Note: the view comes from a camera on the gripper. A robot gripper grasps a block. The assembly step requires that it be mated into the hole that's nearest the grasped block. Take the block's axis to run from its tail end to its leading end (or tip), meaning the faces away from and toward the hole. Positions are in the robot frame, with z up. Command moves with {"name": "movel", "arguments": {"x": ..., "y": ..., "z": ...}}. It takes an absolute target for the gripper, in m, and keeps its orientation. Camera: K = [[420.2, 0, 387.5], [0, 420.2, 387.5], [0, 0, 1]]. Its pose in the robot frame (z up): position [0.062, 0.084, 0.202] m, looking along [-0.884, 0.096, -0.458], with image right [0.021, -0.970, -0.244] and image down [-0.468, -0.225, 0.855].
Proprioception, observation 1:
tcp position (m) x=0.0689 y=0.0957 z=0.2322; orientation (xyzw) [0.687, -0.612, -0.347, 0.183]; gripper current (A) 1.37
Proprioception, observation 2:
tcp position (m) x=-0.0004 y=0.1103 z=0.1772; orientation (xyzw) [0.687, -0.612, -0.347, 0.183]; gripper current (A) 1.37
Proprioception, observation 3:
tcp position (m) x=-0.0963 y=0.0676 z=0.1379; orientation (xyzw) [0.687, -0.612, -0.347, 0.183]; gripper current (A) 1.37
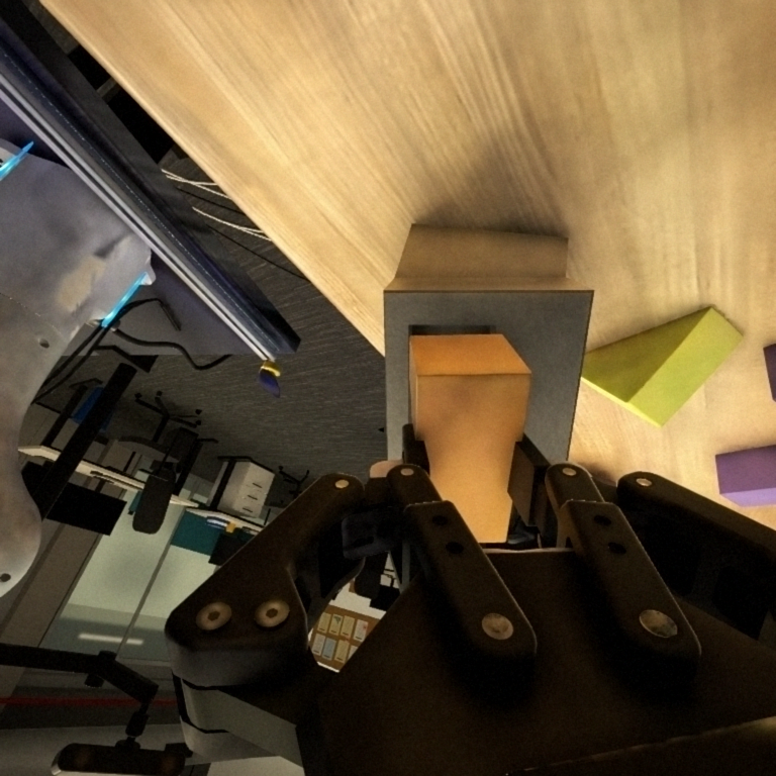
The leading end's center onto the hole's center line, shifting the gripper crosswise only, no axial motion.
{"name": "movel", "arguments": {"x": -0.0982, "y": 0.0675, "z": 0.1395}}
